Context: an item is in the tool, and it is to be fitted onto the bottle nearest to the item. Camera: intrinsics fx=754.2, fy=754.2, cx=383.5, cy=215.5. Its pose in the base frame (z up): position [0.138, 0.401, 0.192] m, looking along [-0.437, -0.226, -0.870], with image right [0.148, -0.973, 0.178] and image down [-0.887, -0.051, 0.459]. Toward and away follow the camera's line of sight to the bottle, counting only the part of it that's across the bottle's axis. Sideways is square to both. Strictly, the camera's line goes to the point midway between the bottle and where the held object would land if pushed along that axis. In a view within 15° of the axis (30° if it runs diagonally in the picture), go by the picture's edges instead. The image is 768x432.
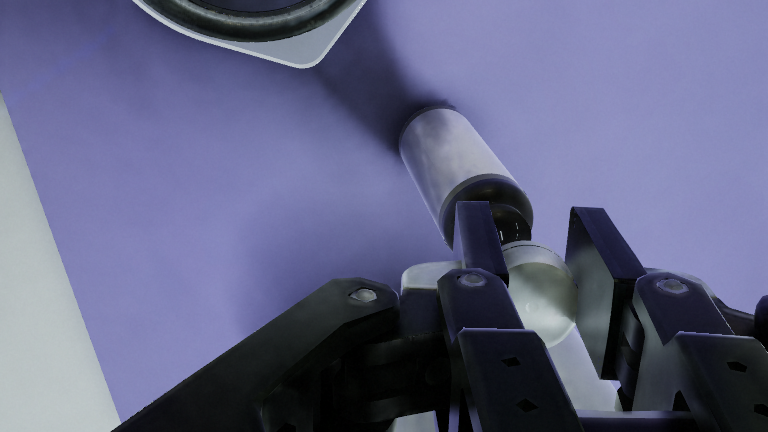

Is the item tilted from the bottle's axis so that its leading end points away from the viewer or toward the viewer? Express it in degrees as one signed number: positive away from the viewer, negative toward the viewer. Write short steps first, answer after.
Leading end at (522, 284)
10 mm back along its center line: (529, 301)
If it were straight, that would be at (537, 308)
The difference has a component of 9.3 px toward the viewer
At about 3.56 px/mm, that's 9.3 / 3.56 = 2.6 mm
Its tail end leans asin(2.6 / 10) = 15° that way, so its leading end points away from the viewer
=> +15

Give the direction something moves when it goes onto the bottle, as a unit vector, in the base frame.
[0.00, 0.00, -1.00]

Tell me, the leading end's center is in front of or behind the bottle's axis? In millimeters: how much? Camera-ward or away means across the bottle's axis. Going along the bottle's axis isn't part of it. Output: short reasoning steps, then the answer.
Leading end at (522, 284), bottle at (500, 241)
Gap along the axis ≈ 14.7 mm
Pushed straight on, it lands at (502, 252)
Its miss has a component of 10.0 px away from the viewer
Scale that way ≈ 3.32 px/mm
Offset = 10.0 / 3.32 = 3.0 mm
=> 3.0 mm behind

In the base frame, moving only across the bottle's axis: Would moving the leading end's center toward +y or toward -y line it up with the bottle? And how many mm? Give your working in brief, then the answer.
Move to the right ≈ 1.0 mm, along [0.64, -0.77, 0.00]
Move away from the viewer ≈ -3.0 mm, along [-0.77, -0.64, 0.00]
y: 1.0 × -0.77 + -3.0 × -0.64 = 1.2 mm
=> 1.2 mm +y

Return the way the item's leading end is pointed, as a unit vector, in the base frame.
[-0.16, -0.22, -0.96]

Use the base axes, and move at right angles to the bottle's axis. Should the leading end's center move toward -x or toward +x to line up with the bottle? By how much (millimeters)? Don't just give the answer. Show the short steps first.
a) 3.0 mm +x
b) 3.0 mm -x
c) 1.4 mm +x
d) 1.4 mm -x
Move to the right ≈ 1.0 mm, along [0.64, -0.77, 0.00]
Move away from the viewer ≈ -3.0 mm, along [-0.77, -0.64, 0.00]
x: 1.0 × 0.64 + -3.0 × -0.77 = 3.0 mm
=> a

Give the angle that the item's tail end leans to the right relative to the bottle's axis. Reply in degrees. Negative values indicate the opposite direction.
-4

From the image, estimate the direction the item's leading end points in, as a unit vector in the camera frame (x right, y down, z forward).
[0.01, -0.29, 0.96]

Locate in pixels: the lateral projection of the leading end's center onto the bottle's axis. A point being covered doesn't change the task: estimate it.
(520, 273)
